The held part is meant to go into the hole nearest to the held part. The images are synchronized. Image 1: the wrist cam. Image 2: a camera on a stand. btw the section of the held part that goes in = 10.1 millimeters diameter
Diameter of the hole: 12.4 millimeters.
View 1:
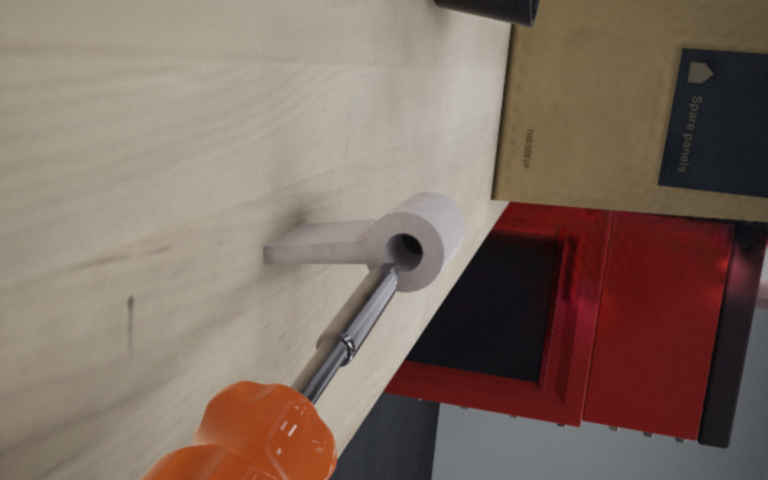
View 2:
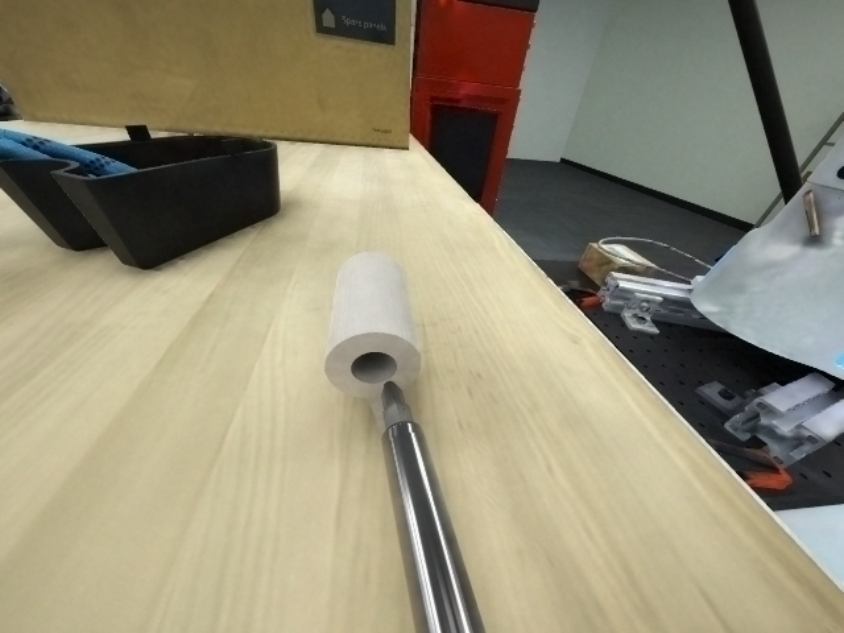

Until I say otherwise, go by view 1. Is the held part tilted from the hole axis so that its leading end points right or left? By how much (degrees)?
1 degree right
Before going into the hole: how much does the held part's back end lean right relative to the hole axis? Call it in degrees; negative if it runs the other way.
-1
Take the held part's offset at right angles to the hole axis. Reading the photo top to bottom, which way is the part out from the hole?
Toward the bottom
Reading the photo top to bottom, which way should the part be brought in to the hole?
Toward the top
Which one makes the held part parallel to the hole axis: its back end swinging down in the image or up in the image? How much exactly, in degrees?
7 degrees up
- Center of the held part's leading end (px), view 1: [393, 266]
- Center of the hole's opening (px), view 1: [403, 252]
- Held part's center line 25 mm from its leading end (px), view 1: [372, 295]
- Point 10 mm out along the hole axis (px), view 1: [396, 259]
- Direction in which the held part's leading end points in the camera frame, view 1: [0.25, -0.31, 0.92]
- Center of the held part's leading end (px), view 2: [389, 383]
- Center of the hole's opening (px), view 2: [374, 368]
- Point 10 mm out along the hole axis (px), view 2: [375, 398]
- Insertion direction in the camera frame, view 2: [-0.15, -0.61, 0.78]
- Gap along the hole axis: 4.0 mm
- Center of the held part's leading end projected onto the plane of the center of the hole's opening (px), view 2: [388, 372]
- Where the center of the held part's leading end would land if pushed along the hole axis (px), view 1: [396, 263]
